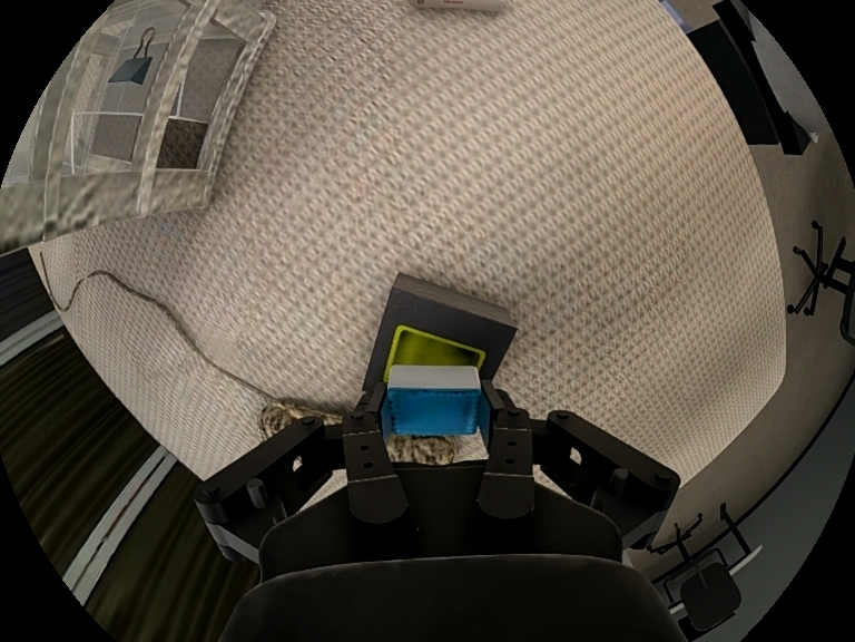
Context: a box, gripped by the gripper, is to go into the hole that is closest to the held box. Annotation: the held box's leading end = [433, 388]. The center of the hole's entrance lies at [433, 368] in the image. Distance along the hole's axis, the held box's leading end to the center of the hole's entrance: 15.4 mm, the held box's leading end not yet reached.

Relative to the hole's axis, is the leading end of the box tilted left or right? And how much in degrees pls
left, 1 degree
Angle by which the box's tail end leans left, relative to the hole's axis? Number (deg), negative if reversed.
-1
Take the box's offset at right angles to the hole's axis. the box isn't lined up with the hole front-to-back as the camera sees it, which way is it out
back, away from the camera
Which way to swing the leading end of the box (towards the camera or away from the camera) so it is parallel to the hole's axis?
away
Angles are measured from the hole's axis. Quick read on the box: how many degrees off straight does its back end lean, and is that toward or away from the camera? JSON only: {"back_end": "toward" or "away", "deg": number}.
{"back_end": "away", "deg": 7}
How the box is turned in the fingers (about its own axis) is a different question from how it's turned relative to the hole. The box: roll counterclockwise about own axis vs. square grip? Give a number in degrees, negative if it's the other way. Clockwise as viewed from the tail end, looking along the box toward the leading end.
-2
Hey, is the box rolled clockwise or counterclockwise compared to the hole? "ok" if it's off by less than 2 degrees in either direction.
counterclockwise
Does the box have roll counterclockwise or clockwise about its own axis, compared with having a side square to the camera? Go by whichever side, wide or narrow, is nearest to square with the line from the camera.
clockwise
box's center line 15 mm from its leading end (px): [434, 408]
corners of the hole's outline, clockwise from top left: [402, 328], [483, 354], [460, 402], [385, 380]
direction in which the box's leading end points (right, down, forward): [-0.01, -0.49, 0.87]
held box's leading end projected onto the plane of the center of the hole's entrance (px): [433, 373]
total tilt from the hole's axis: 8 degrees
